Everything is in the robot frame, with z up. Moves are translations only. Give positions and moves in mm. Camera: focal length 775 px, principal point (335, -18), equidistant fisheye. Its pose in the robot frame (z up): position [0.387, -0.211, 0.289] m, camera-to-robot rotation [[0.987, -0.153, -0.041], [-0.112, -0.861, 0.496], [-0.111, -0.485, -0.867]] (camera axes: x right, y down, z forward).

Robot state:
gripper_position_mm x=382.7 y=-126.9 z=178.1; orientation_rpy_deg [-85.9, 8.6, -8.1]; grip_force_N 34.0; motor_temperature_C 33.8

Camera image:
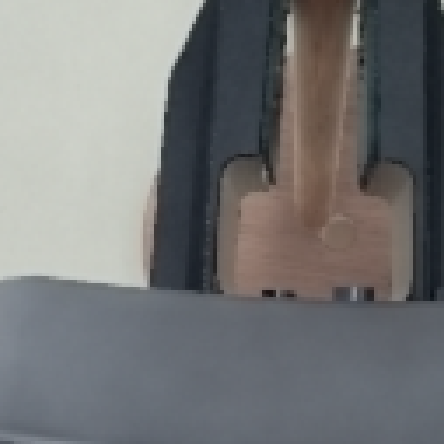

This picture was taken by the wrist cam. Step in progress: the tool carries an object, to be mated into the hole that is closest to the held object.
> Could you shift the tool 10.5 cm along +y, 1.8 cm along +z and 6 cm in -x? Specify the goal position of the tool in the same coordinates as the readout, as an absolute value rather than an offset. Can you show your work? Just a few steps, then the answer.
Now at x=382.7 y=-126.9 z=178.1
Move by x=-60.0 y=105.0 z=18.0
x: 382.7 - 60.0 = 322.7
y: -126.9 + 105.0 = -21.9
z: 178.1 + 18.0 = 196.1
Answer: x=322.7 y=-21.9 z=196.1
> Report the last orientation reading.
[-85.9, 8.6, -8.1]
